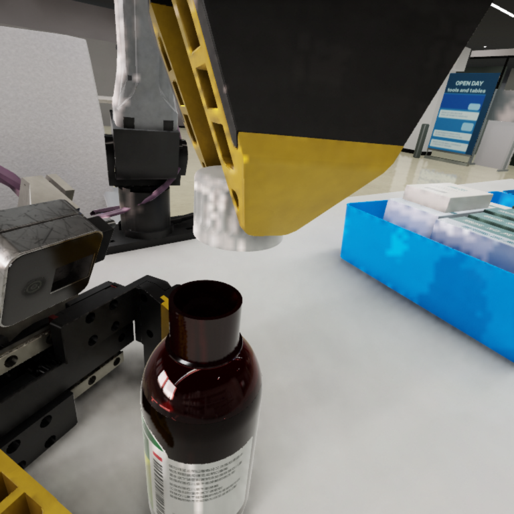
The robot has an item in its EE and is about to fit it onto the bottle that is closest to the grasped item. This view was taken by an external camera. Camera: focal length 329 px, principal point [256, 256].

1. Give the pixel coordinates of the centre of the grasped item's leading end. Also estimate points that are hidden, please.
[238, 233]
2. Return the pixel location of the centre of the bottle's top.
[206, 298]
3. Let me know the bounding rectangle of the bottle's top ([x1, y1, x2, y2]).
[168, 279, 242, 320]
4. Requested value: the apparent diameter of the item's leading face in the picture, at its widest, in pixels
89 px
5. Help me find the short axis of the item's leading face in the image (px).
32 px
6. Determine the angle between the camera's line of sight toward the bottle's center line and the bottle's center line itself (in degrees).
57°
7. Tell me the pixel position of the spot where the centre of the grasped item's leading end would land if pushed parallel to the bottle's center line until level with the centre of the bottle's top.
[234, 293]
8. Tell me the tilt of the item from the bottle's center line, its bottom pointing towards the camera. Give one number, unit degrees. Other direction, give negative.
1
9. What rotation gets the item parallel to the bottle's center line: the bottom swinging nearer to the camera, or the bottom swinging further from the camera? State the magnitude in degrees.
Further, 1°
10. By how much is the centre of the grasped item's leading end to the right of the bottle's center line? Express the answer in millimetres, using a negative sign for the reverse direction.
9.8
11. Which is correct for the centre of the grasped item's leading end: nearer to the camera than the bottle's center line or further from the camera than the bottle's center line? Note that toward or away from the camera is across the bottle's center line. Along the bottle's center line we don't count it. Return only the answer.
Further
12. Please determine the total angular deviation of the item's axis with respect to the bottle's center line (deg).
1°
